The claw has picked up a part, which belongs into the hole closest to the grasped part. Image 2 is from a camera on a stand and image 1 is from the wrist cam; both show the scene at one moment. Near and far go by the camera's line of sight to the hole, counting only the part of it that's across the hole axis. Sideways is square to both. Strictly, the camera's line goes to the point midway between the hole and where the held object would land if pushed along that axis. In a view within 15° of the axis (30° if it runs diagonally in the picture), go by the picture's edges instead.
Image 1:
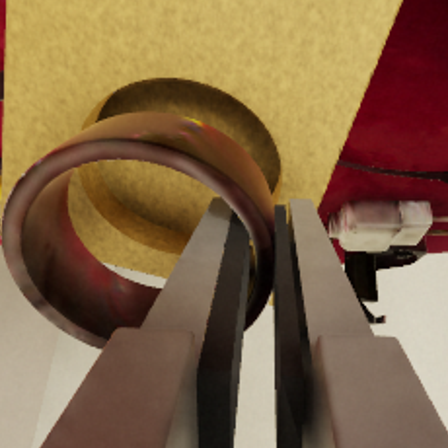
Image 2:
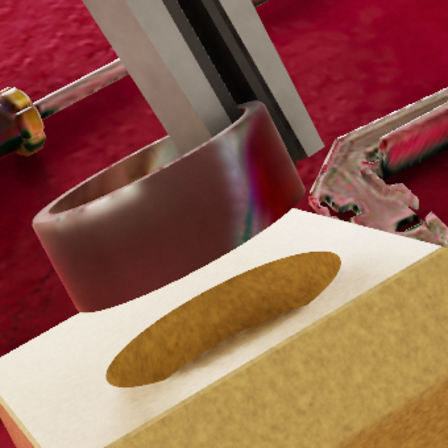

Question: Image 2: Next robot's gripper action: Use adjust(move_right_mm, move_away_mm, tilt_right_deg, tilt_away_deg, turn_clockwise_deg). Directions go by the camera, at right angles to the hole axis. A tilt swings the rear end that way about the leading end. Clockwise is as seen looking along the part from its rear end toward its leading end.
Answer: adjust(-0.5, 2.6, 1, -3, 0)
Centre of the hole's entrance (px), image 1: [179, 174]
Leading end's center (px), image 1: [162, 215]
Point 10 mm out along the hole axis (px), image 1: [169, 194]
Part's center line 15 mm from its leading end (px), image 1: [141, 255]
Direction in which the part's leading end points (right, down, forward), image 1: [0.03, -0.40, 0.92]
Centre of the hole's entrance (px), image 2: [223, 316]
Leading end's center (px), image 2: [191, 247]
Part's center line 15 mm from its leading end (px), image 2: [151, 171]
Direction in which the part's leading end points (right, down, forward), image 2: [0.45, 0.89, 0.09]
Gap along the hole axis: 14 mm
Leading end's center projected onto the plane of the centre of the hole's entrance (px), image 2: [227, 318]
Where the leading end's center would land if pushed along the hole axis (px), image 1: [176, 184]
